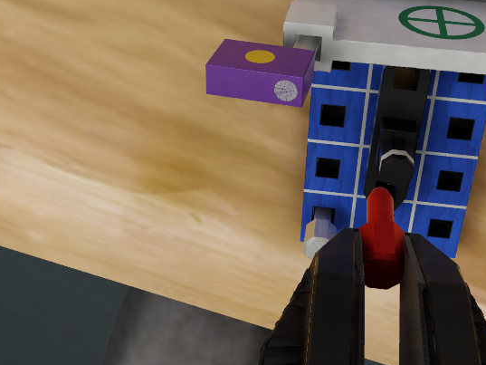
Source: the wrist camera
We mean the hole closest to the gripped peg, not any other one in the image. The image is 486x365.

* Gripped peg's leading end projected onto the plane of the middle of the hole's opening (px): (380, 90)

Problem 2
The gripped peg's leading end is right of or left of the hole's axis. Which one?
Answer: Left
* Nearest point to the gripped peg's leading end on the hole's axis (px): (413, 179)
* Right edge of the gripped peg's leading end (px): (390, 192)
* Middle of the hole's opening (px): (406, 79)
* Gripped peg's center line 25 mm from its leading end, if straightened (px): (379, 261)
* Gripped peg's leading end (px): (379, 192)

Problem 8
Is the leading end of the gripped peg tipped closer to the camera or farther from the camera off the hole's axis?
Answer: Closer
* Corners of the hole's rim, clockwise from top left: (396, 66), (420, 69), (416, 91), (392, 88)
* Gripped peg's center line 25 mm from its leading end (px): (380, 267)

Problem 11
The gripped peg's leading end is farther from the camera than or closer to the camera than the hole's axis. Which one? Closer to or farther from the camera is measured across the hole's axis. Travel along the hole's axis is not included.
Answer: Farther

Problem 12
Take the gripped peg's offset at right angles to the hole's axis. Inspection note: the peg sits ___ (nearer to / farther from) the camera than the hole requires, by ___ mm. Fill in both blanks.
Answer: Farther from, 4 mm
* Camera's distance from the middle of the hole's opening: 21.4 cm
